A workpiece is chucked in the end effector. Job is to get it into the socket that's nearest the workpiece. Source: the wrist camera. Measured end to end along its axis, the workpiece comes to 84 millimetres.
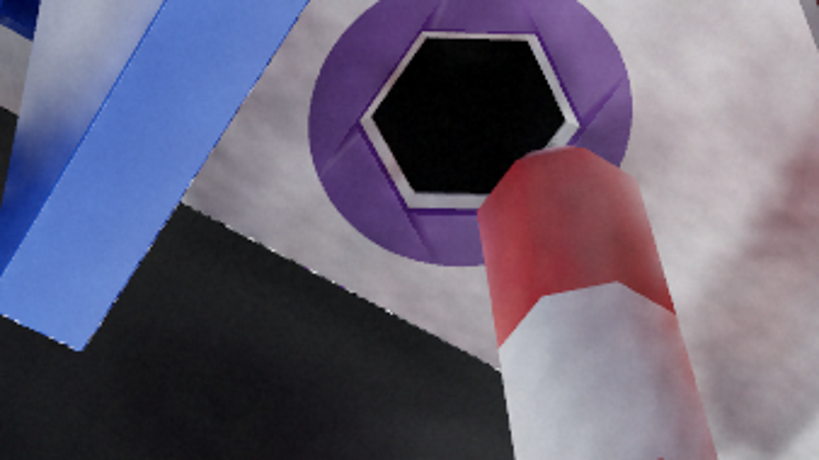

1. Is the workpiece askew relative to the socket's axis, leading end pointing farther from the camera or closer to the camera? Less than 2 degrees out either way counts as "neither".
neither

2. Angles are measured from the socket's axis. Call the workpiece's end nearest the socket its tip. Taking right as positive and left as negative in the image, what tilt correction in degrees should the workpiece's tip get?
-2°

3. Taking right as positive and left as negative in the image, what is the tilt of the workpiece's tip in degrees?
2°

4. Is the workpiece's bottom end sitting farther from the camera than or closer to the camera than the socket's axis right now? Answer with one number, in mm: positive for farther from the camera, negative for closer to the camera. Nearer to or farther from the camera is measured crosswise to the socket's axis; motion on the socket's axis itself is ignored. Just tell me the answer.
4.7

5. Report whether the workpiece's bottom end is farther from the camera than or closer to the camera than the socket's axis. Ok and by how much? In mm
farther, 4.7 mm

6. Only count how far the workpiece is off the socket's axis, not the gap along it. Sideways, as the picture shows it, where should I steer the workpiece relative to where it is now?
Further left
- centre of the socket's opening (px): (470,126)
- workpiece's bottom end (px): (550,176)
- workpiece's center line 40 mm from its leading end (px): (604,417)
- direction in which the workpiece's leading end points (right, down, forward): [-0.04, -0.65, 0.76]
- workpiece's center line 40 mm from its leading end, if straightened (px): (615,407)
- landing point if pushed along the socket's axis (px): (543,149)
